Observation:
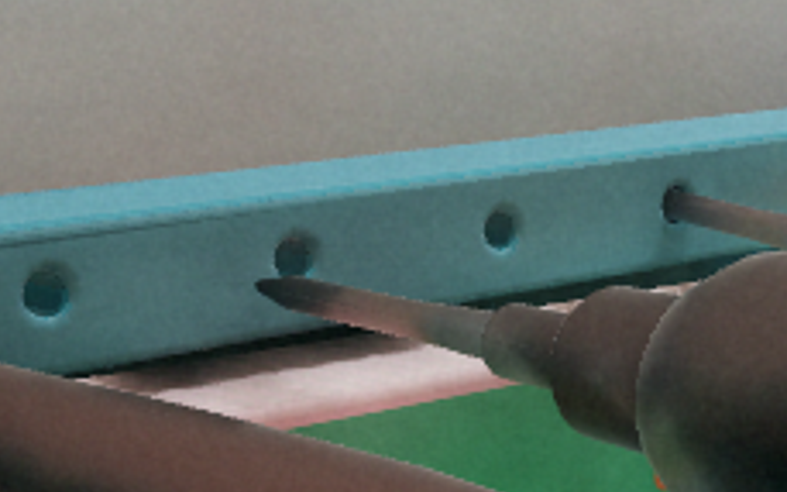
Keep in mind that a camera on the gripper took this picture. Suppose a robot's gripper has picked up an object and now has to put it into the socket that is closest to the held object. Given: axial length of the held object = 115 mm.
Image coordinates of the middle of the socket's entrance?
(296, 259)

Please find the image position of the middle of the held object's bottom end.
(260, 285)

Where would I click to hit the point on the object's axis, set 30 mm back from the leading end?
(636, 368)

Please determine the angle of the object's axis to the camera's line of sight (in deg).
36 degrees

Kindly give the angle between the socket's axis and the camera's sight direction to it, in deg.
37 degrees

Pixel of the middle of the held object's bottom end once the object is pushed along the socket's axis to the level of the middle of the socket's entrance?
(245, 282)

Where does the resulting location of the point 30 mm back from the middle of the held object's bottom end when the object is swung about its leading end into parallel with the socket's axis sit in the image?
(640, 355)

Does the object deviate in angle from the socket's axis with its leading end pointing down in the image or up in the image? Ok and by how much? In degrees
up, 1 degree

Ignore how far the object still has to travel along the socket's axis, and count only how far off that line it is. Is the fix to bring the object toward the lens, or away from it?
Away from the lens, 3 mm.

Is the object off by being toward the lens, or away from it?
Toward the lens, 3 mm.

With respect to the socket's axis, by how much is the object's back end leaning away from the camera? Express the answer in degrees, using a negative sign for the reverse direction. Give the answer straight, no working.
0

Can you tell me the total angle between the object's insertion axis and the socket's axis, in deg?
1 degree
